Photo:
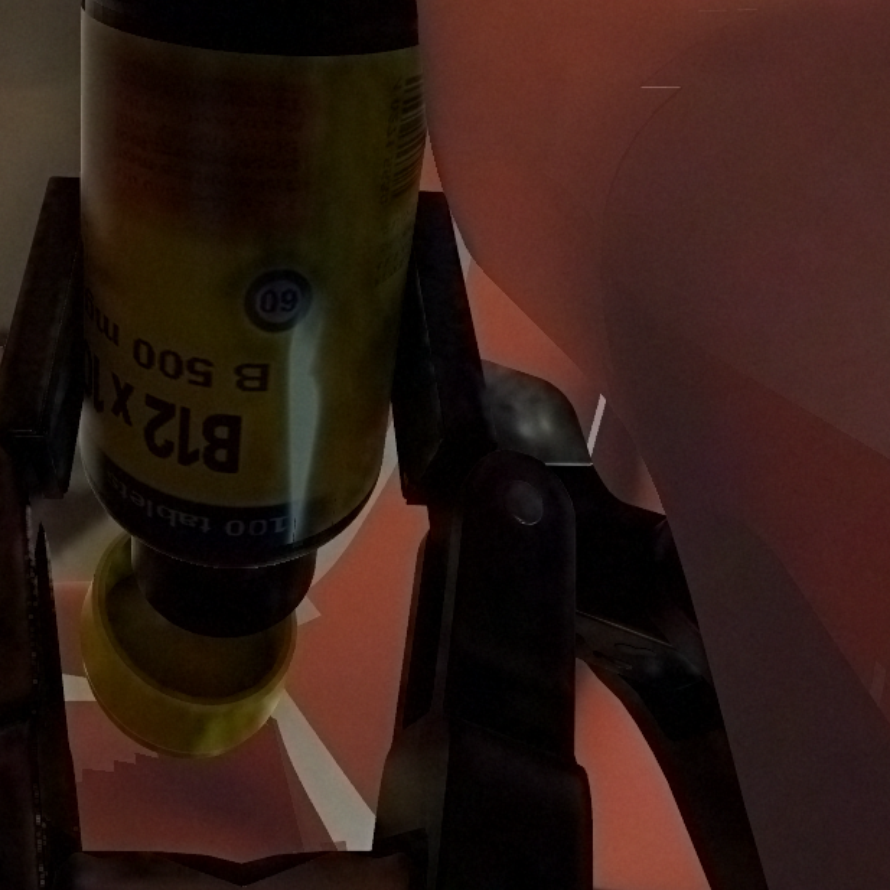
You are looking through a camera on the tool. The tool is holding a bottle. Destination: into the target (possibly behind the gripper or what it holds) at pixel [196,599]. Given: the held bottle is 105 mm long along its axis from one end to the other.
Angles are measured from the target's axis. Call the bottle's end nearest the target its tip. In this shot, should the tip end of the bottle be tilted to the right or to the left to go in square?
It should be tilted to the left.
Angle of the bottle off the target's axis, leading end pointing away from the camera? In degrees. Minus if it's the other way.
6
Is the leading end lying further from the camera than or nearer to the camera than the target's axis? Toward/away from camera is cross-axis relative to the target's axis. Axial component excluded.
Nearer
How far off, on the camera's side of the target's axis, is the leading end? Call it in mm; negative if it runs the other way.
10.0
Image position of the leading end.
[224, 546]
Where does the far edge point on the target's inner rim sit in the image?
[220, 529]
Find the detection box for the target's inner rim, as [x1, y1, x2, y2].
[105, 521, 285, 696]
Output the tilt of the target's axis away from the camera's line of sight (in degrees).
43 degrees
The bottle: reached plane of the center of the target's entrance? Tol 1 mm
No
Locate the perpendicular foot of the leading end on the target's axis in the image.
[229, 500]
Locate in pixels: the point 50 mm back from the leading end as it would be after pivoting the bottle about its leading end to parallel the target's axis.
[311, 289]
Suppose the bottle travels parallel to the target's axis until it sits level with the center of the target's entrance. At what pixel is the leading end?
[188, 650]
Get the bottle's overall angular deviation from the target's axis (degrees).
13 degrees
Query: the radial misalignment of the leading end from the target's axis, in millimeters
10.1 mm
